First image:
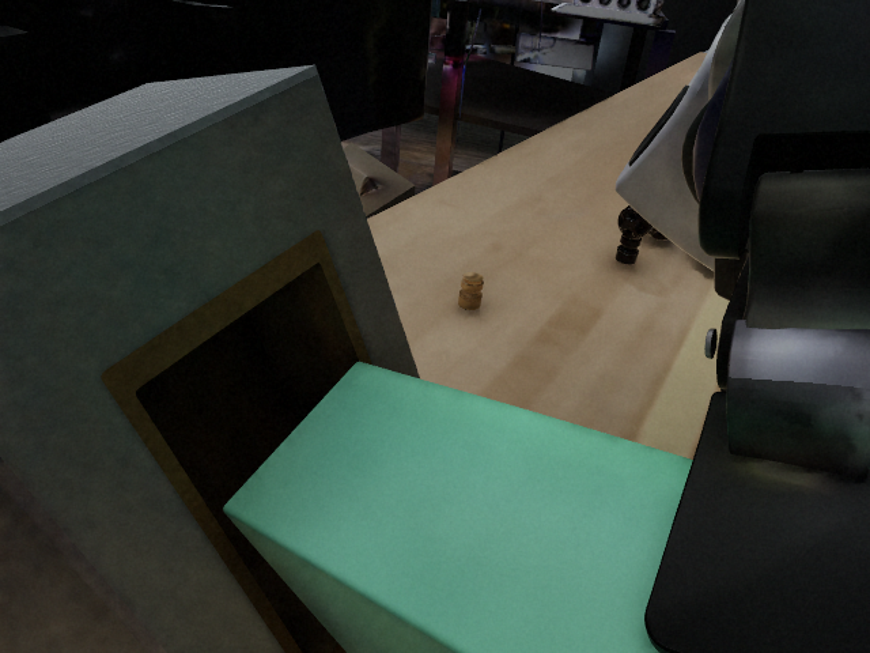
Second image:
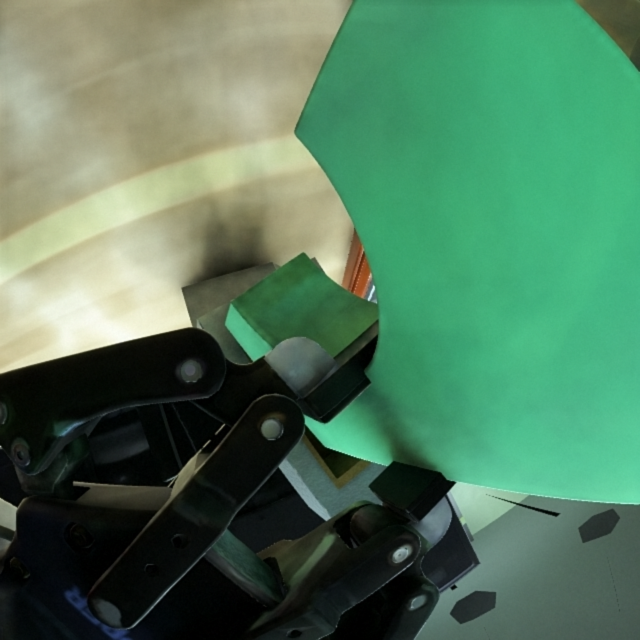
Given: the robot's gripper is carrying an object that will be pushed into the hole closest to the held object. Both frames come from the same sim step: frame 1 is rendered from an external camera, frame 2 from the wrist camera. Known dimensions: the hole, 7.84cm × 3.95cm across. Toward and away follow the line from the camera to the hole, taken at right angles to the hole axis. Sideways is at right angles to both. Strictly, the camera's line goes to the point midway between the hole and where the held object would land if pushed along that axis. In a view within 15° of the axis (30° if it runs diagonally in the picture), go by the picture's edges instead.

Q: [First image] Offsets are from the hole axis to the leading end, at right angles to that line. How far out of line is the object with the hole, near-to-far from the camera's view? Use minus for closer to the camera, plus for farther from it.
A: +18.4 mm
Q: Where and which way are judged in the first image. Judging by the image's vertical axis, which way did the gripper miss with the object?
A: Down
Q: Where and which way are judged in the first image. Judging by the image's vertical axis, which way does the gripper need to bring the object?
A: Up
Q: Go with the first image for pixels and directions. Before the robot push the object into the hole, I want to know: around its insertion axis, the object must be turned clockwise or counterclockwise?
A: Clockwise
